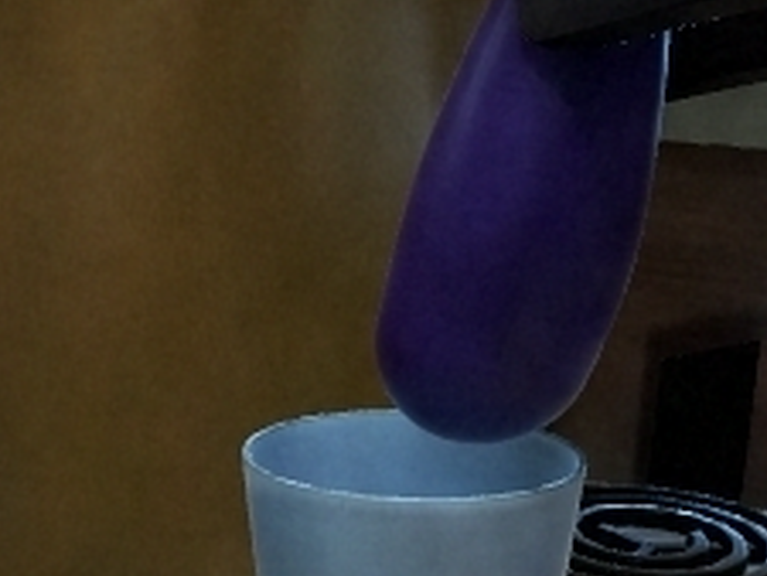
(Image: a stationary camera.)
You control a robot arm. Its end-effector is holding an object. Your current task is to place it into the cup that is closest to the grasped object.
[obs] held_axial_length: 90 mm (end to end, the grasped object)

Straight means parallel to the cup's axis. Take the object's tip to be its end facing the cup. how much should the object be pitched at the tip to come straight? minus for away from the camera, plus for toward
+4°
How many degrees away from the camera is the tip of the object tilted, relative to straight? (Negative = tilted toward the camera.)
4°
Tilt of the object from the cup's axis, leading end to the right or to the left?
Left
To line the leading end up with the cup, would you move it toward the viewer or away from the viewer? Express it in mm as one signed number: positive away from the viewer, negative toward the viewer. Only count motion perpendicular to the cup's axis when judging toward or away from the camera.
1.8
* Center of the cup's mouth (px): x=415, y=447
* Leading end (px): x=455, y=438
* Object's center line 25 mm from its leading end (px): x=502, y=263
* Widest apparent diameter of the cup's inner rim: 330 px
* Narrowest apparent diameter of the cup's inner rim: 85 px
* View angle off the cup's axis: 75 degrees
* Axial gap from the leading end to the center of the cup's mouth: 2.0 mm
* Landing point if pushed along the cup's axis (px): x=454, y=452
